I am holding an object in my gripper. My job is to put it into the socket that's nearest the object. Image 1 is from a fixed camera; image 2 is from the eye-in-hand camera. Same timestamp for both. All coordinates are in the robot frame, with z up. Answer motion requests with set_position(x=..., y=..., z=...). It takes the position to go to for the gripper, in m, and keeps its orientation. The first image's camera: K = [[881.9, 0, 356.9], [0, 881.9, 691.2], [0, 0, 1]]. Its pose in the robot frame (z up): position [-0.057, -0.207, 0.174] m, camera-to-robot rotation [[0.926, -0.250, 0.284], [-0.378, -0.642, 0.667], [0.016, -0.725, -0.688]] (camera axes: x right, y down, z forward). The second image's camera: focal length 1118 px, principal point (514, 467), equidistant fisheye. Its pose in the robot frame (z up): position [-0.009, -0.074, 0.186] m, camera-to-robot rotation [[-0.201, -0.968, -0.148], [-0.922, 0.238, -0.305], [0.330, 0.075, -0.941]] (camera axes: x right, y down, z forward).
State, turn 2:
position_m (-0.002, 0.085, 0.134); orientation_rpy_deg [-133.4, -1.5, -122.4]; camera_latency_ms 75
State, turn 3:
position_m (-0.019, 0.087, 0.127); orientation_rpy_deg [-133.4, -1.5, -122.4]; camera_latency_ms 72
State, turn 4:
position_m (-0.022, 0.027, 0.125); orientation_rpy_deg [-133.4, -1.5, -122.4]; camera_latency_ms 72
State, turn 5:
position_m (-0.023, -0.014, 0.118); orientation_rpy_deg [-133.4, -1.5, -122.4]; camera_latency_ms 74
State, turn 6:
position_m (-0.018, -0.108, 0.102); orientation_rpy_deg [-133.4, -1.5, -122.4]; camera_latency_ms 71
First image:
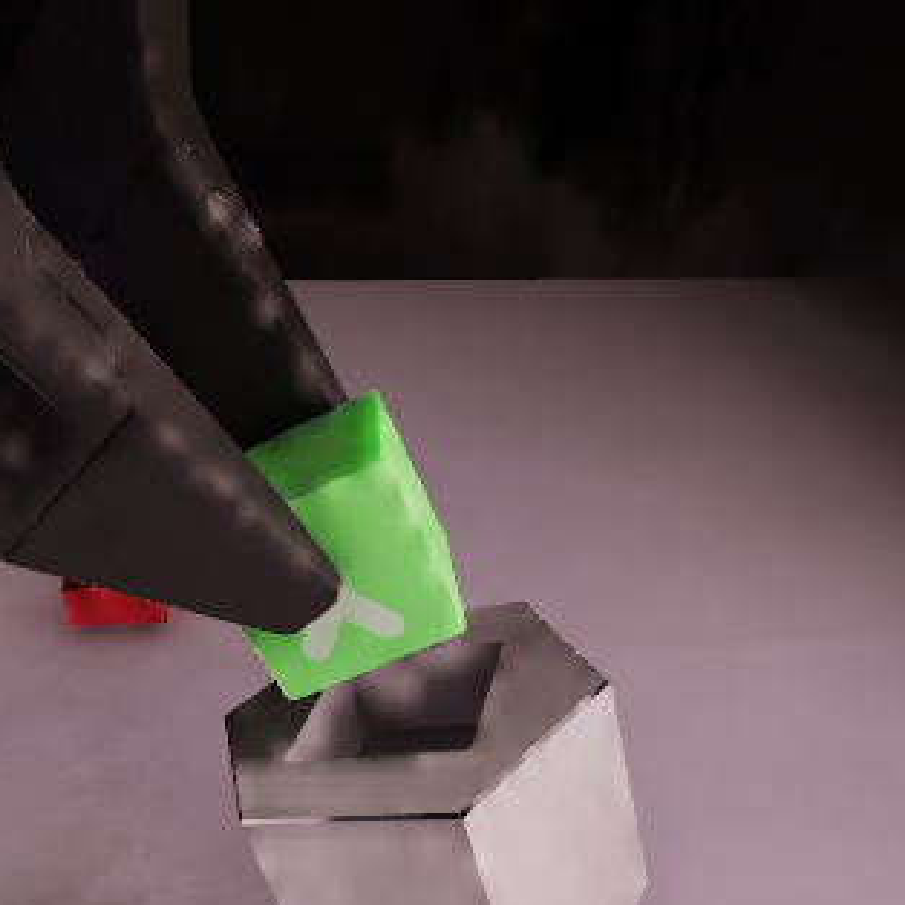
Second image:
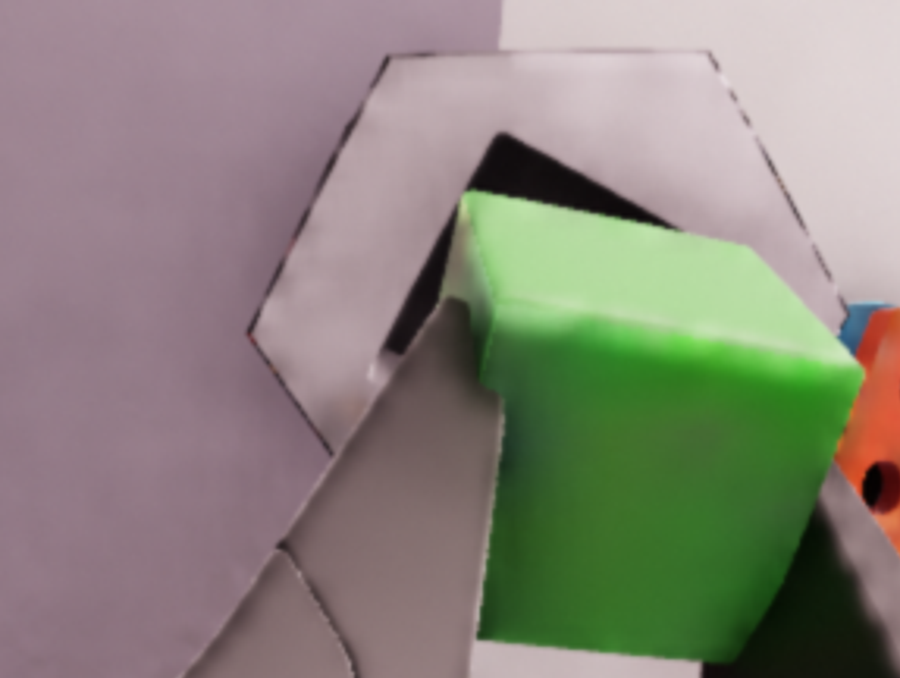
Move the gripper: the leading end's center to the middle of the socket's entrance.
set_position(x=-0.015, y=-0.112, z=0.088)
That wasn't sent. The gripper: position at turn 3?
(-0.019, 0.087, 0.127)
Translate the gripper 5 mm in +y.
set_position(x=-0.018, y=-0.103, z=0.102)
